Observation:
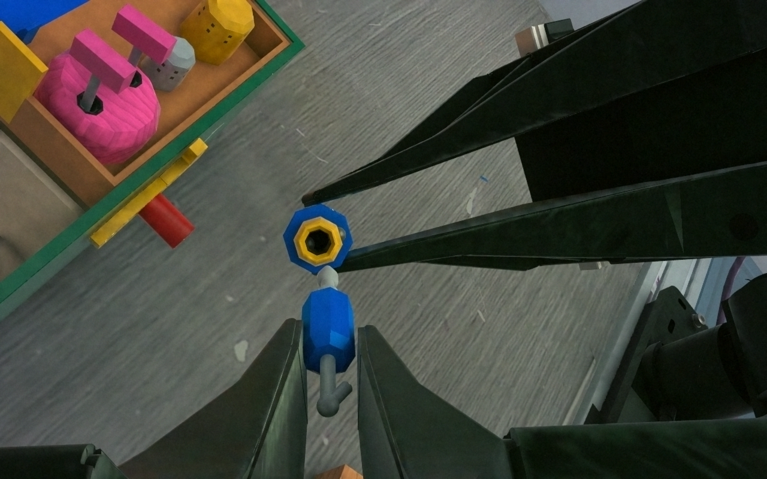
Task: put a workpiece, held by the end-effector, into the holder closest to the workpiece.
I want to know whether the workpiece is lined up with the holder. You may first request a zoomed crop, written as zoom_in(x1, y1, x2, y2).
zoom_in(250, 180, 420, 350)
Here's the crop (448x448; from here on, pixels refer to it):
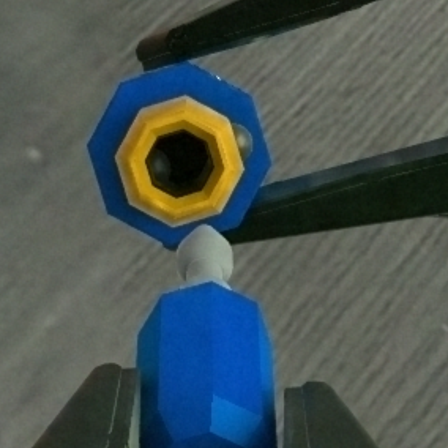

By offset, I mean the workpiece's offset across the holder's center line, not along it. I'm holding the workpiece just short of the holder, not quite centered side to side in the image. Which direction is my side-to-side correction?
Leftward.

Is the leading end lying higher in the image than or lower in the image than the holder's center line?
Lower

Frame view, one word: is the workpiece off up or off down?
down

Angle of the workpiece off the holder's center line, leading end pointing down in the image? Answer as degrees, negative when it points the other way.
-20

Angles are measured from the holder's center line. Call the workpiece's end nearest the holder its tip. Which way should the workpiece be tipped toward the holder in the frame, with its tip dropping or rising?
dropping

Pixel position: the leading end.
[204, 233]

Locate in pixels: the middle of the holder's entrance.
[179, 163]

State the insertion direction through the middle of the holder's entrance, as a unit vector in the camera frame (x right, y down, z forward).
[-0.06, -0.08, 1.00]

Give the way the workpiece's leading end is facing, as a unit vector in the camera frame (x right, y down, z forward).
[-0.06, -0.42, 0.91]

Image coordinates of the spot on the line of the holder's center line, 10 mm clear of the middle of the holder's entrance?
[177, 173]

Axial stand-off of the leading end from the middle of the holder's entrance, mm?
Can't tell exactly from nearly end-on: roughly 20 to 40 mm. A side view would settle it.

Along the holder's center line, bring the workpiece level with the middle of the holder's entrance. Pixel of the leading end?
[206, 203]

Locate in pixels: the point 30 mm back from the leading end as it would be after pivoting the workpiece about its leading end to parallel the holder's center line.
[201, 284]

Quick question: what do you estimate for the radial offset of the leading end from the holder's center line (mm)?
4.3 mm
